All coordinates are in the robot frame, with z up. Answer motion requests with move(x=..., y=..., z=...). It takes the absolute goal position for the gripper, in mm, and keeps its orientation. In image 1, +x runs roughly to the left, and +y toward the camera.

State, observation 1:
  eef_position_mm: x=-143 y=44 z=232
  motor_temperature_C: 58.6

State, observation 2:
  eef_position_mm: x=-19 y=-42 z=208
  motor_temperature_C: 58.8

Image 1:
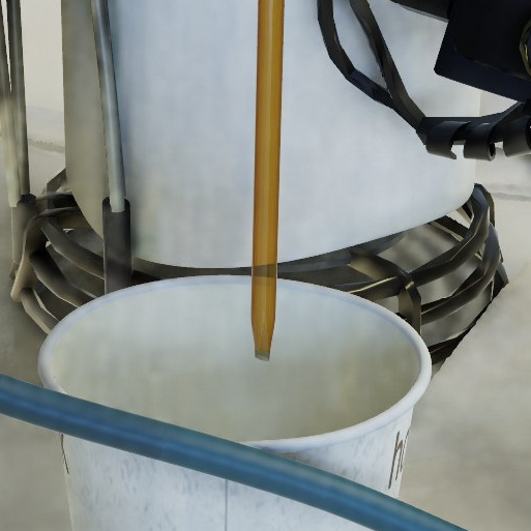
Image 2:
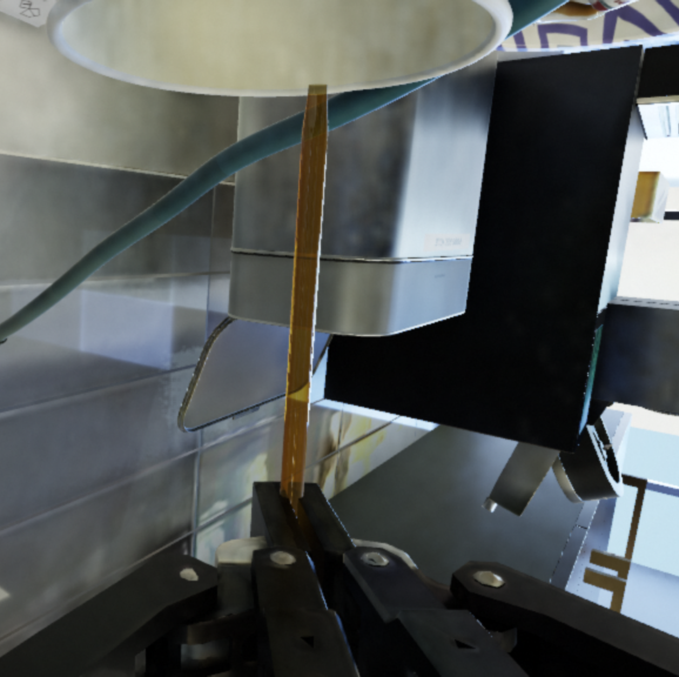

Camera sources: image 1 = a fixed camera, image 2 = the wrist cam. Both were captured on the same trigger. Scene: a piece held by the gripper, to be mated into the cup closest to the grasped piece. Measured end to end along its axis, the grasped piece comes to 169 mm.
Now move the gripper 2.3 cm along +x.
move(x=4, y=-42, z=208)

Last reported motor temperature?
58.8 C

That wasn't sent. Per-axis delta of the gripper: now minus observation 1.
x=124 y=-86 z=-24

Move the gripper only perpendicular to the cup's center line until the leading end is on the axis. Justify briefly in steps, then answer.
Now at x=-19 y=-42 z=208
Move by x=8 y=-10 z=0
x: -19 + 8 = -11
y: -42 - 10 = -52
z: 208 + 0 = 208
=> move(x=-11, y=-52, z=208)
